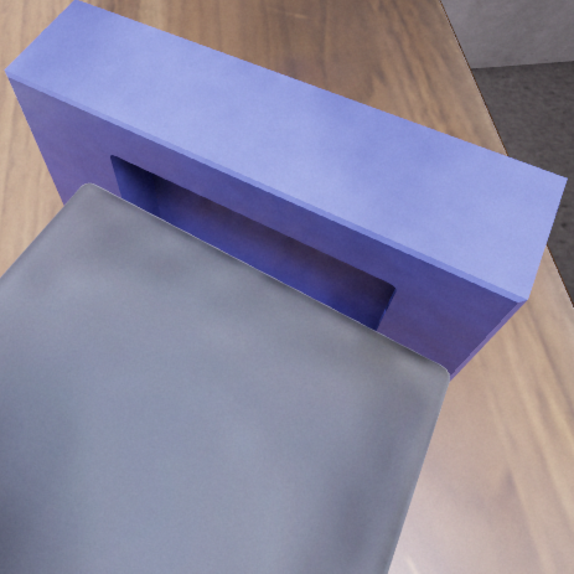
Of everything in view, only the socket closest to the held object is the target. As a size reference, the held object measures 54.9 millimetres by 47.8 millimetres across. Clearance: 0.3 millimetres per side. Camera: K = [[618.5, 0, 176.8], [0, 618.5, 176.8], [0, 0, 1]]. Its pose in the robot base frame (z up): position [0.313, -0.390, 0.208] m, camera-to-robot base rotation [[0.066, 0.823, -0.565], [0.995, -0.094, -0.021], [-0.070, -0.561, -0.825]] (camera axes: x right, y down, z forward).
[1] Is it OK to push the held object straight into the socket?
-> Not yet. Tilt the held object's tail end 7 degrees further from the camera, pivoting on its leading end. Turn it 4 degrees anticlockwise, as seen from its tail end. Move the held object 5 mm to the left and 18 mm further from the camera. Then slide it straight in.

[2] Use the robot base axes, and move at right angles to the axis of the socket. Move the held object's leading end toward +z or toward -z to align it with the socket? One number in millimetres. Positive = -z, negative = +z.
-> 17

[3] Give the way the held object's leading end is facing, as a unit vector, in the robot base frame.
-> [-0.82, 0.56, -0.11]

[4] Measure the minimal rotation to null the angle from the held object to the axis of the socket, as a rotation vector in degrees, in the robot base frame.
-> [4, 5, -1]

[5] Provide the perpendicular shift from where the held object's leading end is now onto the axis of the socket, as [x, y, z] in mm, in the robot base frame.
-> [-4.6, -6.5, -17.1]
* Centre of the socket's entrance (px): (239, 275)
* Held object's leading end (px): (233, 336)
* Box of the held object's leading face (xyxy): [86, 175, 457, 466]
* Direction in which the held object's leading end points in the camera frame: [0.51, -0.66, 0.55]
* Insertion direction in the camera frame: [0.52, -0.73, 0.45]
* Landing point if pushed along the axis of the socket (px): (280, 254)
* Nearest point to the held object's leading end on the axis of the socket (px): (196, 347)
